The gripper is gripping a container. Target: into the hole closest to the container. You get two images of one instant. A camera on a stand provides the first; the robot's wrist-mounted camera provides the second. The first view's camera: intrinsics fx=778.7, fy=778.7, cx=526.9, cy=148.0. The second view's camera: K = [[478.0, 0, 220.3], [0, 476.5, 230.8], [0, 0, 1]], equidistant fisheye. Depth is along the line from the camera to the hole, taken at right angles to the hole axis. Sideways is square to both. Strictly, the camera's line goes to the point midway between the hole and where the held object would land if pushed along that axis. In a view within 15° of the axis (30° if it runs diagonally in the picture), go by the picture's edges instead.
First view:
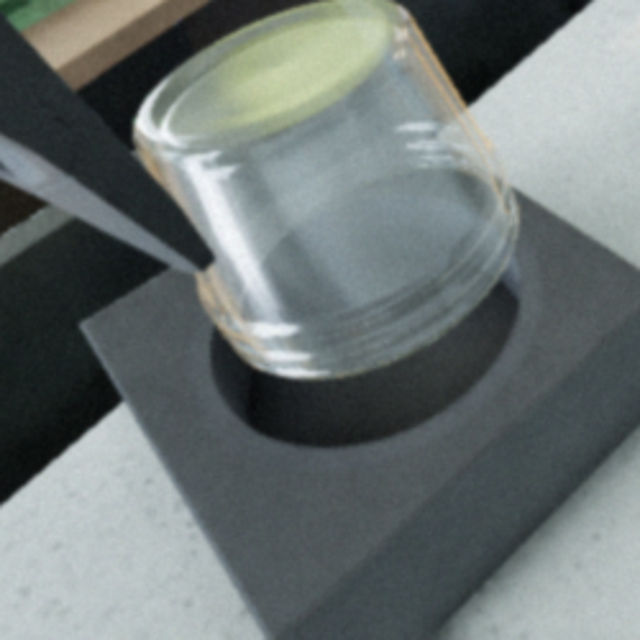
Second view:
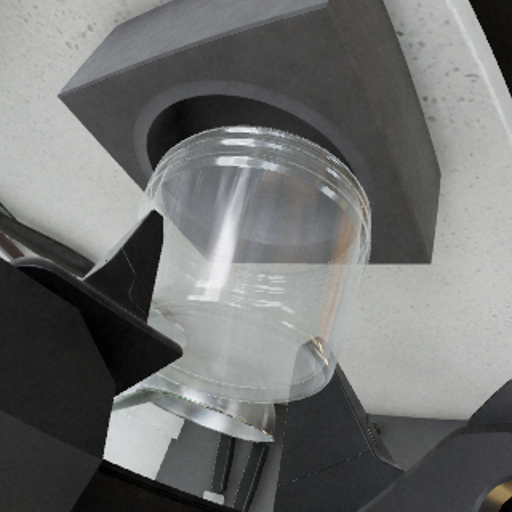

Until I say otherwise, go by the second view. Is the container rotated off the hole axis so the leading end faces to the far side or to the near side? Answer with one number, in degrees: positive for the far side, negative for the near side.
9

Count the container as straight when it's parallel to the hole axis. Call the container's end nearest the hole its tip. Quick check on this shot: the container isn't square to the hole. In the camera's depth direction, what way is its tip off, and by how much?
Away from the camera, 9°

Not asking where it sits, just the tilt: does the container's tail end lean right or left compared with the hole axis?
Right

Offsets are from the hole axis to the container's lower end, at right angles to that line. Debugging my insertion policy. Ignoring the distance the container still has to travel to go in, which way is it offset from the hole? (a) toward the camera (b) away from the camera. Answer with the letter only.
b

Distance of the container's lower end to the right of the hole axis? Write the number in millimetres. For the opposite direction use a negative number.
8
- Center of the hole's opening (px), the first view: (366, 302)
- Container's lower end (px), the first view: (375, 258)
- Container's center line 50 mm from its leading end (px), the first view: (296, 109)
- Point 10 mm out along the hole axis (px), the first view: (357, 278)
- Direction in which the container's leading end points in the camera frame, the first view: [0.28, 0.79, 0.54]
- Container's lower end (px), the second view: (259, 211)
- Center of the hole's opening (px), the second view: (248, 181)
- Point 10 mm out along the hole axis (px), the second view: (239, 201)
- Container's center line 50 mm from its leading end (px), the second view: (230, 326)
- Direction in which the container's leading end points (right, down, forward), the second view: [0.23, -0.75, 0.62]
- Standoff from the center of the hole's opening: 8 mm
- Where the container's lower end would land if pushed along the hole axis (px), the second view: (265, 194)
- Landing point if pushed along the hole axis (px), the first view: (383, 278)

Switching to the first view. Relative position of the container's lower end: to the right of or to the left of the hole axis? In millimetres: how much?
Right, 6 mm

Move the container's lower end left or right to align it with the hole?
Left

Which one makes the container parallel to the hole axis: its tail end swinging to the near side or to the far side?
Near side

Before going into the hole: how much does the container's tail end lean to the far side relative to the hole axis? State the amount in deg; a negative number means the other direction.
8
